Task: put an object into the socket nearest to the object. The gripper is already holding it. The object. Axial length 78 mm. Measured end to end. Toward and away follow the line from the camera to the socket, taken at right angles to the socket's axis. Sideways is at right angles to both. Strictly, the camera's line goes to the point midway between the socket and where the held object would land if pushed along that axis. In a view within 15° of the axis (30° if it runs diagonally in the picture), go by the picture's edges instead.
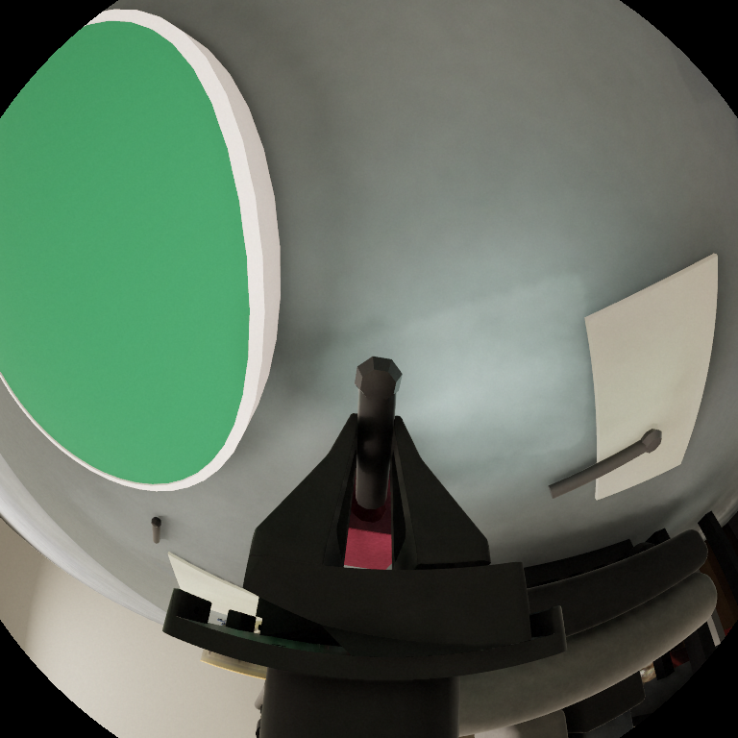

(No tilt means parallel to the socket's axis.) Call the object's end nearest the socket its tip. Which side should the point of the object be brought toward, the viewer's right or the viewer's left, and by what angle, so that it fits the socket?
The viewer's left, 16°
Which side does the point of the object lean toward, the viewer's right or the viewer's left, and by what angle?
The viewer's right, 16°
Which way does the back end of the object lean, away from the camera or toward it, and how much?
Away from the camera, 3 degrees.
